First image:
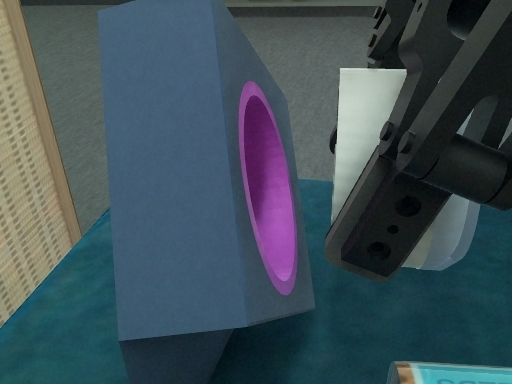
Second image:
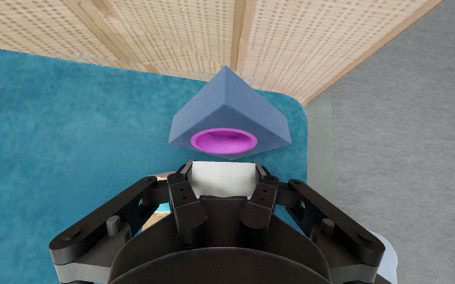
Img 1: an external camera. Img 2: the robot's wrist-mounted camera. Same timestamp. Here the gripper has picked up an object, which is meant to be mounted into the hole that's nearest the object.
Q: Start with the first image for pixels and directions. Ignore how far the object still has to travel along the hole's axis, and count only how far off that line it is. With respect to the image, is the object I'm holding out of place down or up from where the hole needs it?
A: up
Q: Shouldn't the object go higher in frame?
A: No
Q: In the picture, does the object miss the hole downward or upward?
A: It misses upward in the picture.
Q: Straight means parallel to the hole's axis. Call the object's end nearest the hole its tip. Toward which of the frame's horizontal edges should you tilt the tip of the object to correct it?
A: Toward the bottom edge
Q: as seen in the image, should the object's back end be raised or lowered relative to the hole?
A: it should be raised.
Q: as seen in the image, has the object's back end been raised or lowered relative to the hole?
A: it's been lowered.
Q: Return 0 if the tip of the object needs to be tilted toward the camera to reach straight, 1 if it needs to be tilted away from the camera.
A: 1
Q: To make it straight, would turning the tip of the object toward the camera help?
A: No
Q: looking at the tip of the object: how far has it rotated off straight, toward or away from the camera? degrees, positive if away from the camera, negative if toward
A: -6°
